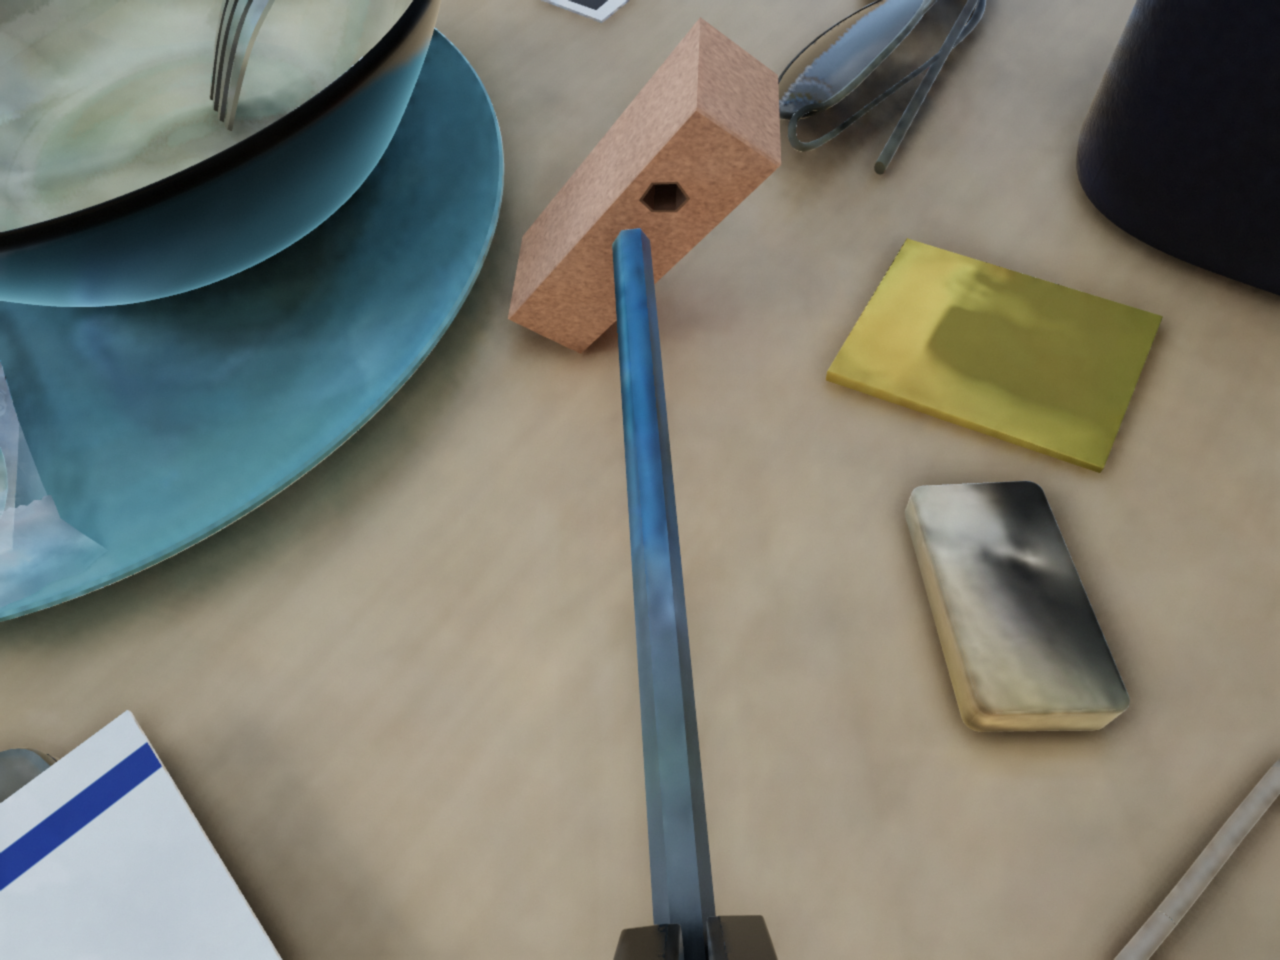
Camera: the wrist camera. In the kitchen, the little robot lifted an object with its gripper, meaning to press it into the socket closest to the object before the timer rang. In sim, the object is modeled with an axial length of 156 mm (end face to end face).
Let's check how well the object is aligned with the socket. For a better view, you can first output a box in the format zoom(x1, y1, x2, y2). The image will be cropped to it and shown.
zoom(510, 80, 780, 350)
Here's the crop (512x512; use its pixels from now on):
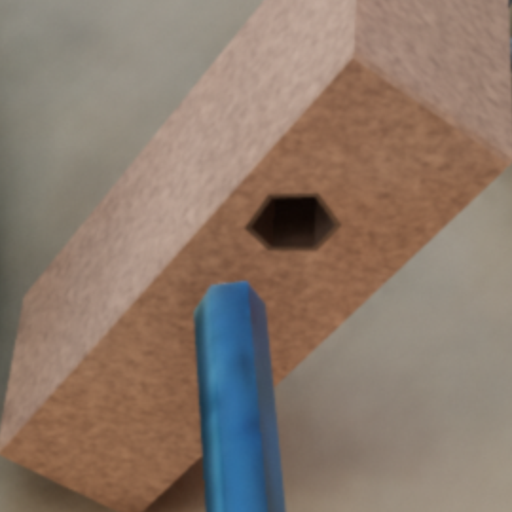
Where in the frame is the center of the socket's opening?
(293, 222)
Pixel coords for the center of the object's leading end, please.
(229, 301)
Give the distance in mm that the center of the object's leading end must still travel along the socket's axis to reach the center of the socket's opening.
20.7 mm
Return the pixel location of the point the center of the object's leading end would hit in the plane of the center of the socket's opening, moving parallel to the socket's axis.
(241, 171)
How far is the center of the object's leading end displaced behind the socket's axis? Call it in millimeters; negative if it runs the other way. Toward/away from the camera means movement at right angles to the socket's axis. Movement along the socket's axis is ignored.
-6.7
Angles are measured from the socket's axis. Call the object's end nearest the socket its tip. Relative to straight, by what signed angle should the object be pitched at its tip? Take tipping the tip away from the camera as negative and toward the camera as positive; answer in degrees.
+3°
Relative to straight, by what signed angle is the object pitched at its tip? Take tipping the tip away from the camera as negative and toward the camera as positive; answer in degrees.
-3°
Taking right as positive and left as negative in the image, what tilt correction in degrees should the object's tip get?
7°
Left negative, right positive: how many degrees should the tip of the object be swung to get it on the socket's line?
7°
